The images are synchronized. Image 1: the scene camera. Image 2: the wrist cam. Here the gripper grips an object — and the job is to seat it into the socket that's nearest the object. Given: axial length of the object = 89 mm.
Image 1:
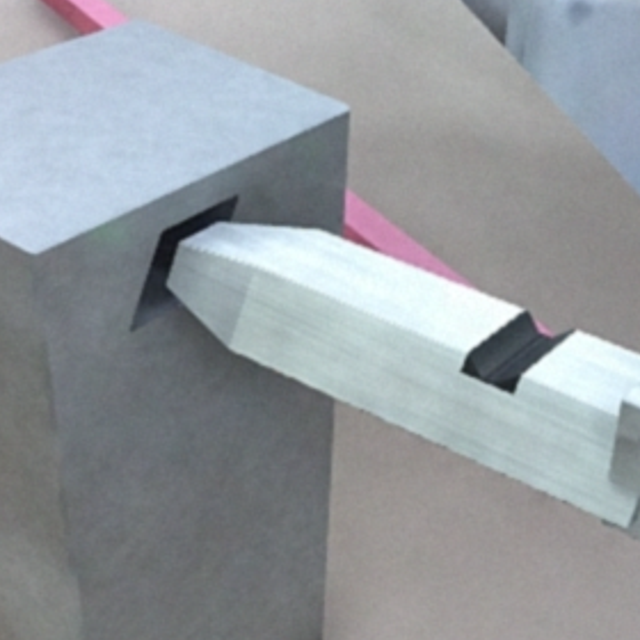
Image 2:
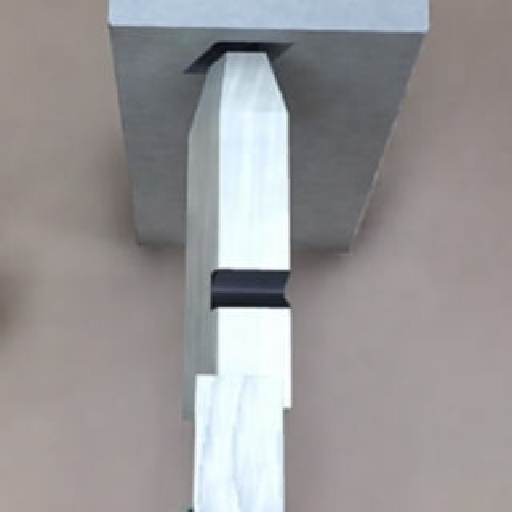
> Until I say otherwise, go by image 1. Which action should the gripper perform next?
Tilt the object's tail end 3° down in the image, pivoting on its leading end. Move the object 1 mm down in the image and 1 mm away from the camera. Then slide it straight in.
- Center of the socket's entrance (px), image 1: (184, 262)
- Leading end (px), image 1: (191, 253)
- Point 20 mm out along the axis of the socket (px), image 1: (325, 333)
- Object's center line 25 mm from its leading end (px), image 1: (374, 330)
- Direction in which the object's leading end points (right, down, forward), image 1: [-0.83, -0.40, 0.40]
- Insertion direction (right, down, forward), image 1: [-0.81, -0.45, 0.37]
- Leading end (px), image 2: (237, 58)
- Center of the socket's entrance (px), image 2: (237, 58)
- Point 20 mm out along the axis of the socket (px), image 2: (234, 172)
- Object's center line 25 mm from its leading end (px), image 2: (237, 200)
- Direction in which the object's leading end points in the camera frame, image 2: [0.02, -0.94, 0.34]
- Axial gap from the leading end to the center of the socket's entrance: 1 mm
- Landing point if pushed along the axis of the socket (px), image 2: (237, 53)
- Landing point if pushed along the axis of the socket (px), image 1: (184, 250)
